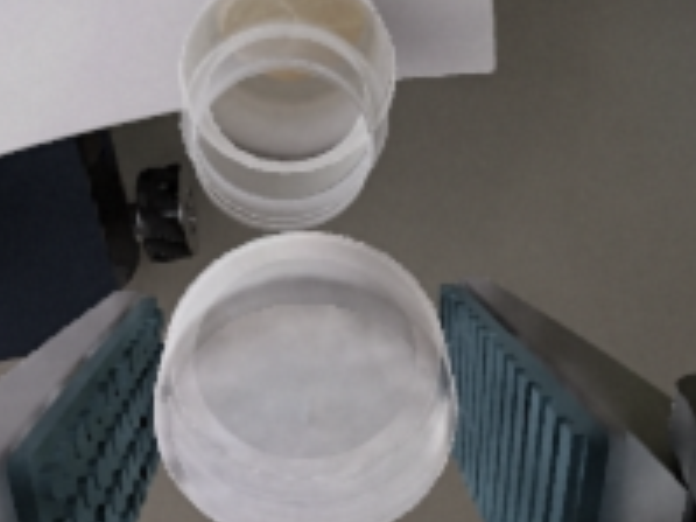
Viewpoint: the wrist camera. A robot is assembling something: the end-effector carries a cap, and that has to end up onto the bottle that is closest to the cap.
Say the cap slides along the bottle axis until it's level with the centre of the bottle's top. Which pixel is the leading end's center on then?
[301, 238]

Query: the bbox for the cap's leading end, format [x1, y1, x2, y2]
[166, 230, 443, 479]

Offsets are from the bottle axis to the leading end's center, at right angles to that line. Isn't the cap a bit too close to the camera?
No

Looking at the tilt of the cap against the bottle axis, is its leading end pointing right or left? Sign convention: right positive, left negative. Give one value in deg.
1.0

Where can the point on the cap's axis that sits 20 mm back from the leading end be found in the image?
[305, 430]

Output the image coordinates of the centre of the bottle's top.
[282, 148]

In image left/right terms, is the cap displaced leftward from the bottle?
No

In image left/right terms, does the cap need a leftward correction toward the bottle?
Yes

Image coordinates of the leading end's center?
[305, 364]

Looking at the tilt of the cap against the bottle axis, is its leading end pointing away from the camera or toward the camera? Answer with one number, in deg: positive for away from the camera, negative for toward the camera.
12.0
